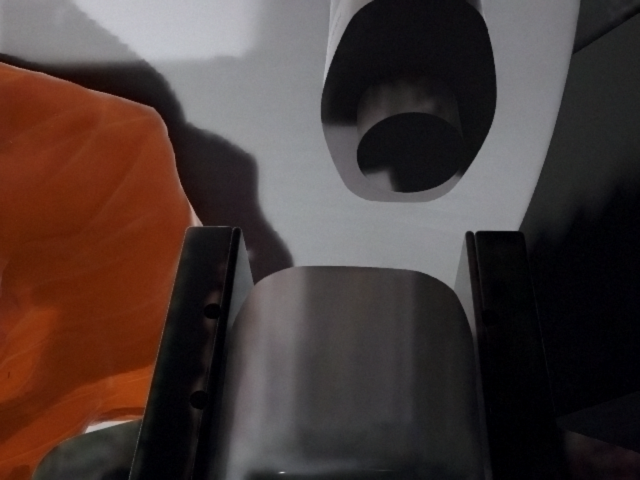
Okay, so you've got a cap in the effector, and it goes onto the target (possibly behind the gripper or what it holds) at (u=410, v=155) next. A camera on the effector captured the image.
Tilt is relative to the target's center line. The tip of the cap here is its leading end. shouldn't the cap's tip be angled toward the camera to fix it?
no
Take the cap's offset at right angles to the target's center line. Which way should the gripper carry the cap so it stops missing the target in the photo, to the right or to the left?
It should carry it to the right.
